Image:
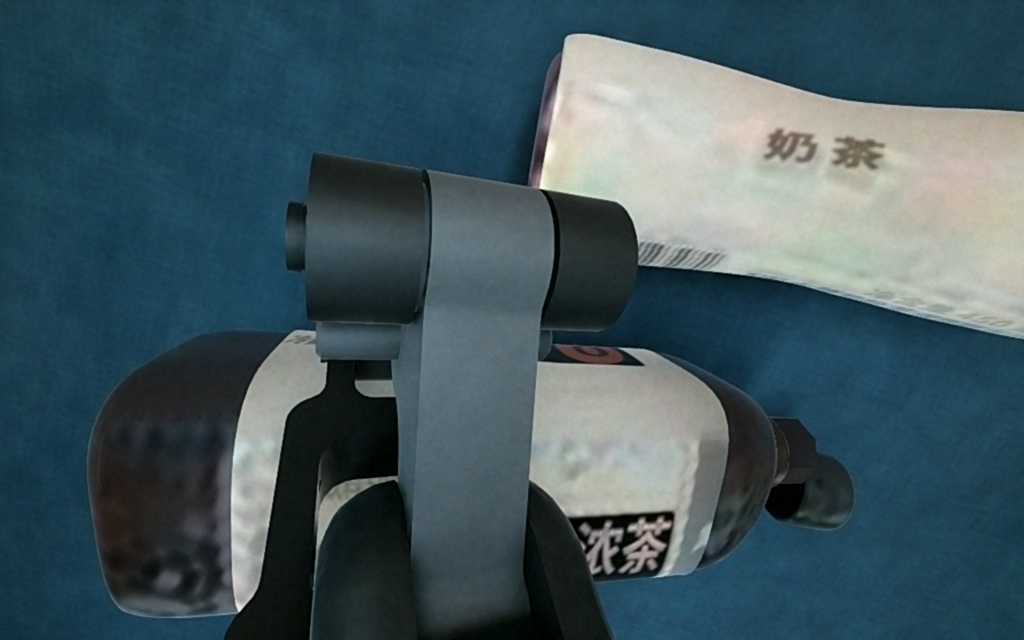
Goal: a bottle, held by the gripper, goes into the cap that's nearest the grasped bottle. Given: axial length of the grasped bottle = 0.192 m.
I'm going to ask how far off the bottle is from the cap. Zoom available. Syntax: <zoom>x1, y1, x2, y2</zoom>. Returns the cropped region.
<zoom>540, 250, 880, 590</zoom>
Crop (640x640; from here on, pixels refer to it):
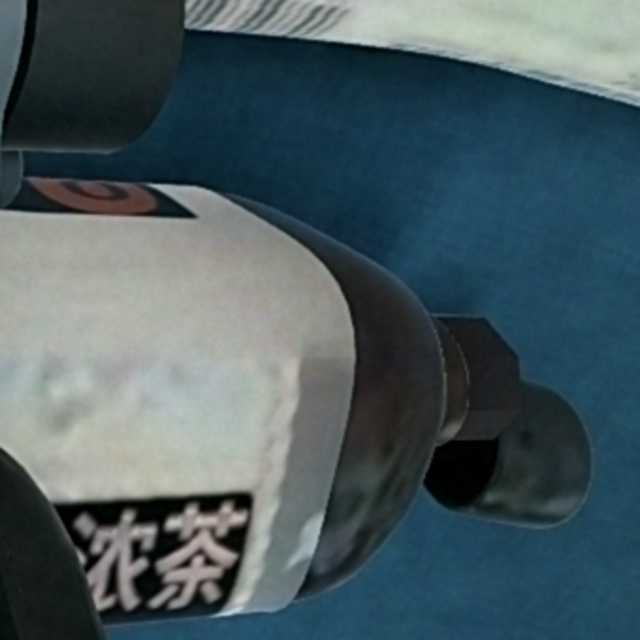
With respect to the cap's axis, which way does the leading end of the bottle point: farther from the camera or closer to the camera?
Farther
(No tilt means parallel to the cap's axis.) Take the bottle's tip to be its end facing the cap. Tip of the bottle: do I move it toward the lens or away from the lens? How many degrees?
Toward the lens, 12°
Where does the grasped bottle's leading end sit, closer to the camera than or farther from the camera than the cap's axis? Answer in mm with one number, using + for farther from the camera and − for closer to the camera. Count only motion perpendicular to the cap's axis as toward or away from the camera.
-9.5
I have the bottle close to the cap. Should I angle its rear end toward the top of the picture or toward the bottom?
Top
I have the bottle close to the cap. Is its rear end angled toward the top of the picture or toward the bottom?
Bottom
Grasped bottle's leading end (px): (468,374)
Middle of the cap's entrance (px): (453,436)
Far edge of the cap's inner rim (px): (414,425)
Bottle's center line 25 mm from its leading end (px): (354,375)
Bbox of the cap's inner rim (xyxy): [414, 372, 497, 502]
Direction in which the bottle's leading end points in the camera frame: [0.97, 0.06, 0.24]
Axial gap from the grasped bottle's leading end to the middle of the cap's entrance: 4.6 mm
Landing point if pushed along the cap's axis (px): (491,379)
